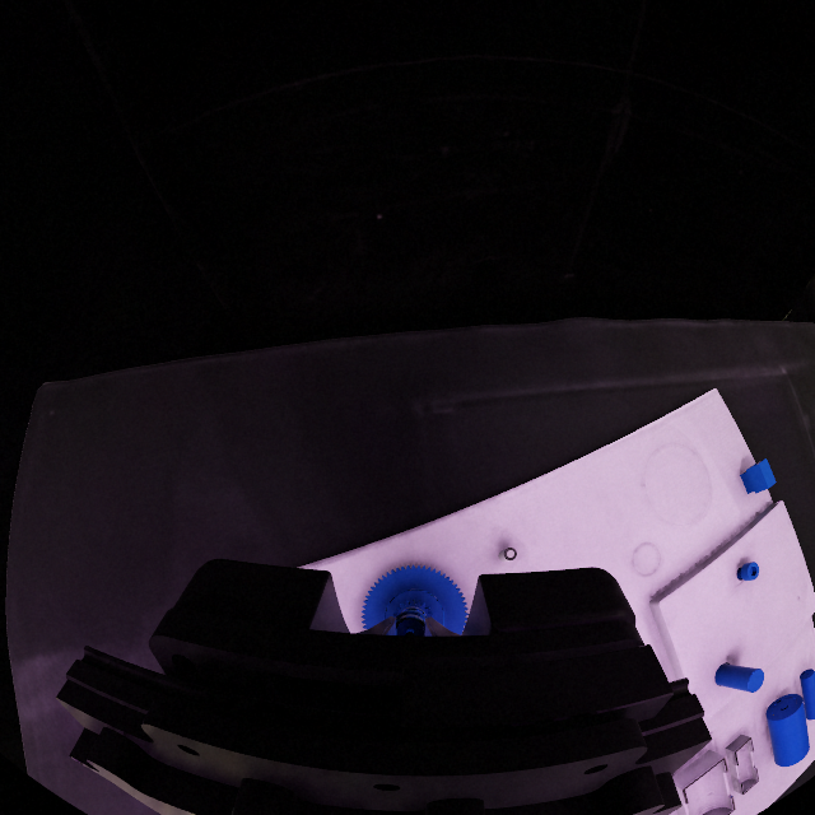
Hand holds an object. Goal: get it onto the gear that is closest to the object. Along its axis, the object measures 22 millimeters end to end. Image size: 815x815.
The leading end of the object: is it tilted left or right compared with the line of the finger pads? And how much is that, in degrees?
0.3° right
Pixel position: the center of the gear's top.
(412,622)
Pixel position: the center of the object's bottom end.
(410,625)
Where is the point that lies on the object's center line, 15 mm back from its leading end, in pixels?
(410,632)
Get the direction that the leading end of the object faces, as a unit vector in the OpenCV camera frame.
[0.03, 0.34, 0.94]
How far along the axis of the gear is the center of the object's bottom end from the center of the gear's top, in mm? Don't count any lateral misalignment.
Hard to tell when looking along the axis: roughly 20 to 42 mm. A look from the side would settle it.
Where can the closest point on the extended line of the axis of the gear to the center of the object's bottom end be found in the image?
(410,630)
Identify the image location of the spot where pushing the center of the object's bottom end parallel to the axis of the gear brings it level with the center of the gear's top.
(412,618)
